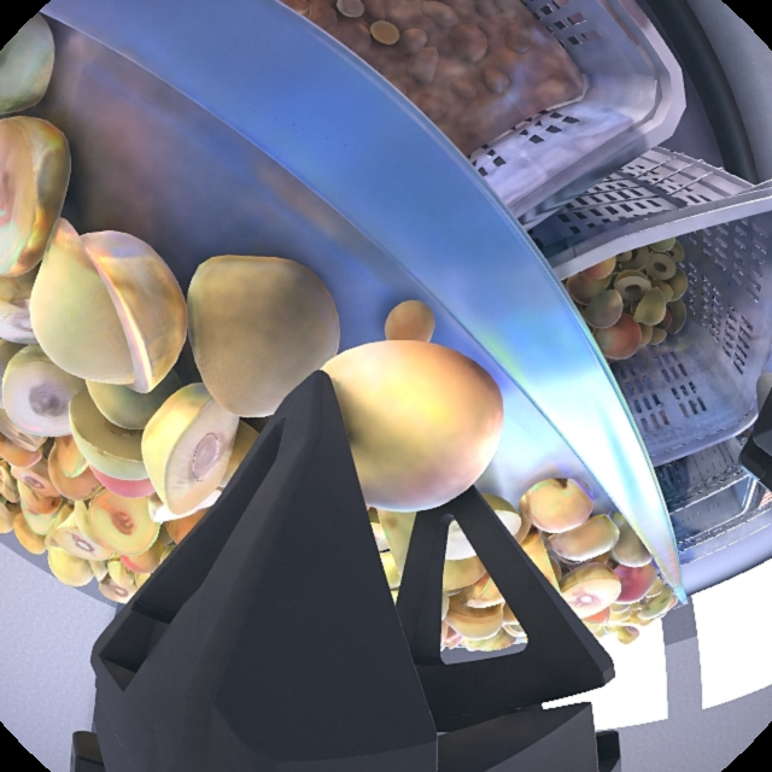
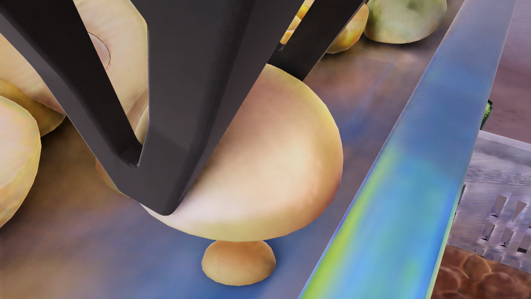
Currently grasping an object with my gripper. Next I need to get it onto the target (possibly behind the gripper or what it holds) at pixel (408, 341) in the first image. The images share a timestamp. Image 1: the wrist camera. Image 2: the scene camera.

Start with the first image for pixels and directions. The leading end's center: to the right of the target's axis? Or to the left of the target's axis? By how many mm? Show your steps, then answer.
Leading end at [403, 418], target at [408, 341]
Gap along the axis ≈ 34.1 mm
Pushed straight on, it lands at [408, 341]
Its miss has a component of 0.7 px to the left
Scale that way ≈ 2.87 px/mm
Offset = 0.7 / 2.87 = 0.2 mm
Answer: Left, 0.2 mm
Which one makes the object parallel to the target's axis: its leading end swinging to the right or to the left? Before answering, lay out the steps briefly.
Leading end at [403, 418]
20 mm back along its center line: [401, 480]
If it were straight, that would be at [398, 480]
The difference has a component of 3.1 px to the right
At about 4.05 px/mm, that's 3.1 / 4.05 = 0.8 mm
Its rear end leans asin(0.8 / 20) = 2° that way, so its leading end points to the left
Answer: Right
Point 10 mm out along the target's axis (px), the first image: [407, 360]
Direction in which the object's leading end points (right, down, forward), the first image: [0.05, -0.71, 0.70]
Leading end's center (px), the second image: [236, 159]
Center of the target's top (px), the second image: [238, 244]
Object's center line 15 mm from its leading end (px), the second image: [237, 113]
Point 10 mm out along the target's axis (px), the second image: [238, 222]
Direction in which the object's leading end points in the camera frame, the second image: [-0.05, 0.76, 0.64]
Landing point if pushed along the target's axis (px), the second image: [238, 244]
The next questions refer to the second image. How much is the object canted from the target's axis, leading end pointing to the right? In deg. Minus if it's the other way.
-2
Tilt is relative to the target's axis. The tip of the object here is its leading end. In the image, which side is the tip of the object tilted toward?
Left
